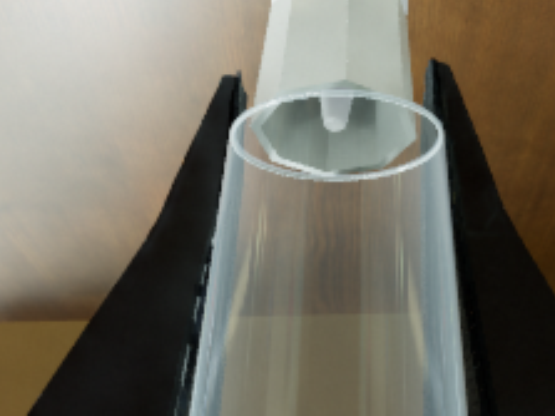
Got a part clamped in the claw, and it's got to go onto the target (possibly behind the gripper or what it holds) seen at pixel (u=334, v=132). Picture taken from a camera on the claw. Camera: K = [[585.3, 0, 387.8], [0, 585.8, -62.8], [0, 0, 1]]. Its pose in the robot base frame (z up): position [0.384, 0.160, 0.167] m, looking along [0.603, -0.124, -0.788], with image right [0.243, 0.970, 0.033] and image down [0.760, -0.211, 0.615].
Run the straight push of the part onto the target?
Not yet. Tilt the part's rear end 10 degrees closer to the camera, pivoting on its leading end. Shift the part 3.6 mm farther from the camera. Then guide it straight on.

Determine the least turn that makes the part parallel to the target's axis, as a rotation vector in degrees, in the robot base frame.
[-3, -10, 0]

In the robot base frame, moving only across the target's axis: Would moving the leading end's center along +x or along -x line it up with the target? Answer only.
+x

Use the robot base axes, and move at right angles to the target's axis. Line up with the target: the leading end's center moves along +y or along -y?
-y

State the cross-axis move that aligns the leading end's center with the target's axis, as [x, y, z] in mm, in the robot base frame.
[3.3, -1.7, 0.0]

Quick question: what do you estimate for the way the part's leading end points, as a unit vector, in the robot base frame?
[-0.17, 0.05, -0.98]
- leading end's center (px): (338, 138)
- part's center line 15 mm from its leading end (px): (335, 252)
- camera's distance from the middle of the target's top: 9.6 cm
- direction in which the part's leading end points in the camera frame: [-0.03, -0.75, 0.66]
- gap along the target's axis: 3.5 mm
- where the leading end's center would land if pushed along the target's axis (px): (339, 118)
